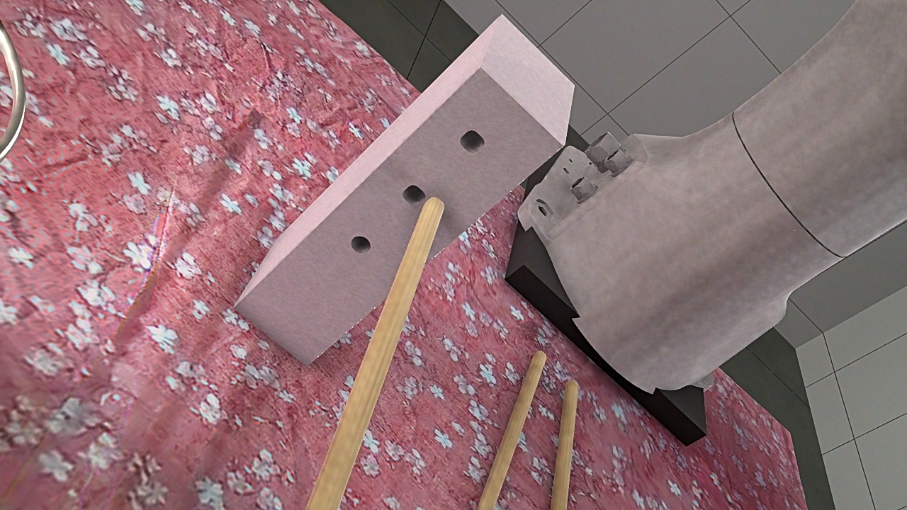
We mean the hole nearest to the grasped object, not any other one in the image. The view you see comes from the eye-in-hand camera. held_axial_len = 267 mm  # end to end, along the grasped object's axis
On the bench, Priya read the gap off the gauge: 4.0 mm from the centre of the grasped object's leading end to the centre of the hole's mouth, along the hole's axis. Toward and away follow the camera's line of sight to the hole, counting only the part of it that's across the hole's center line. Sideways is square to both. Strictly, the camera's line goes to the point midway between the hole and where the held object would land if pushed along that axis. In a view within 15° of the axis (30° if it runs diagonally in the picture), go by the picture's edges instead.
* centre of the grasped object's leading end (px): (435, 203)
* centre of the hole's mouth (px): (413, 195)
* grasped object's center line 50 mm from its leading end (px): (408, 276)
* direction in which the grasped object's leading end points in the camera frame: [0.16, -0.52, 0.84]
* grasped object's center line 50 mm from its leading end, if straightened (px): (406, 277)
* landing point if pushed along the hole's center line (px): (437, 198)
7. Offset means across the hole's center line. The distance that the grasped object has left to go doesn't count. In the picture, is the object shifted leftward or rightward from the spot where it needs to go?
It's shifted rightward.
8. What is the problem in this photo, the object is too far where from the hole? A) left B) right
B
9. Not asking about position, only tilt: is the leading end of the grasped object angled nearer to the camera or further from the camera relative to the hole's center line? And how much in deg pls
further, 1°
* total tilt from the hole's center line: 1°
